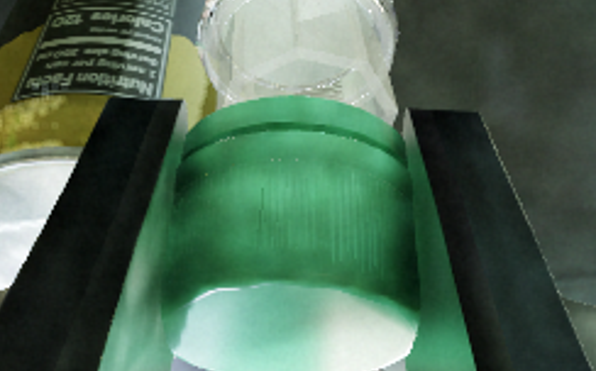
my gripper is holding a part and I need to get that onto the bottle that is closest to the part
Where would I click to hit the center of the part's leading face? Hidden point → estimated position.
[295, 167]
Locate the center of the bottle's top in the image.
[306, 122]
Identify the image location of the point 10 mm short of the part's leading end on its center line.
[291, 254]
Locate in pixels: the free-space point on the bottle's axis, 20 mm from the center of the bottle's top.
[320, 263]
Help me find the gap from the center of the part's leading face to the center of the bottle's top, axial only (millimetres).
7 mm
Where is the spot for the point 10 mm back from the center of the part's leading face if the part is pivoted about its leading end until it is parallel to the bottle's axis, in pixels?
[300, 241]
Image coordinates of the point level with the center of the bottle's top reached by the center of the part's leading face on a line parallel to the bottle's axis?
[291, 126]
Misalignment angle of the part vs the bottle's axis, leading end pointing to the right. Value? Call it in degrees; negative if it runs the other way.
5
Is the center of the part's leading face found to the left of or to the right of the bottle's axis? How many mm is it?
Left, 2 mm
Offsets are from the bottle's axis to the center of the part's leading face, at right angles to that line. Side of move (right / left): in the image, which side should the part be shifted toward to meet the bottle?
Right
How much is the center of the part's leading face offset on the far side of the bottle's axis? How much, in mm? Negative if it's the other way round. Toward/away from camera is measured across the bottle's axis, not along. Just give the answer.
0
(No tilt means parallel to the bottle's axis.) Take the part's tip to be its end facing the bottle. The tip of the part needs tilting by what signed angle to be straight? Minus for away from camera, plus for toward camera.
-13°
